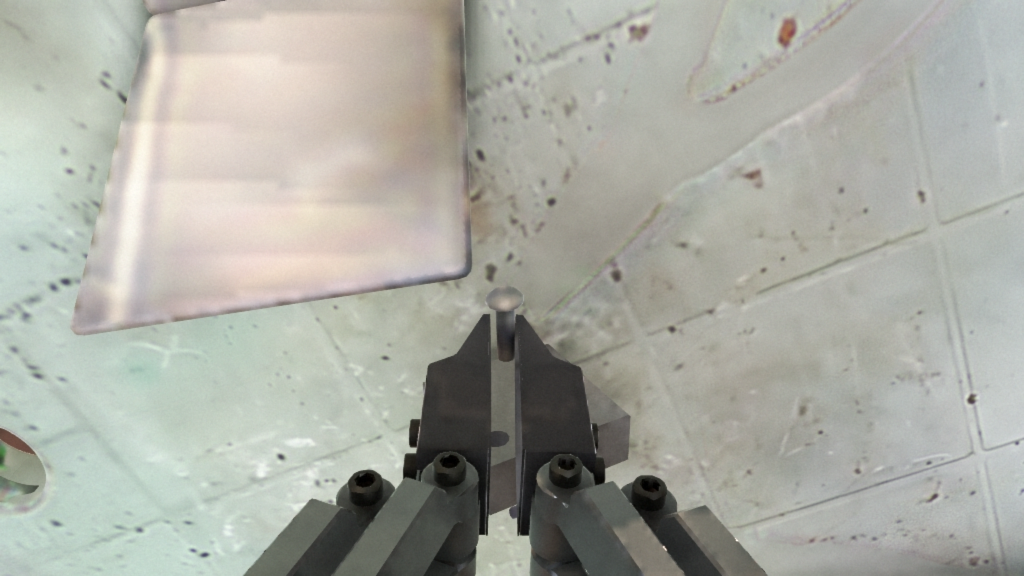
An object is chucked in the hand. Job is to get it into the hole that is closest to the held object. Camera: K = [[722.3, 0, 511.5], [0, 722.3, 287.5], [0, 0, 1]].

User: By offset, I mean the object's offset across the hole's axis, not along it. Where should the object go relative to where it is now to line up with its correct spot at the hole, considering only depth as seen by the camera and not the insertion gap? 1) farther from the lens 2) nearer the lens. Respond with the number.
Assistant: 1

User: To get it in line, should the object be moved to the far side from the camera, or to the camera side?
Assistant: To the far side from the camera, 2 mm.

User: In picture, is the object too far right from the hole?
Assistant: Yes

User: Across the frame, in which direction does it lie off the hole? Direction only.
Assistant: right

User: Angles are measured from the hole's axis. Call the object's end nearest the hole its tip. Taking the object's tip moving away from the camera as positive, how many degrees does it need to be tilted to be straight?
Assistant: -9°

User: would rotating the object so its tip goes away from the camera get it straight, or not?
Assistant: no
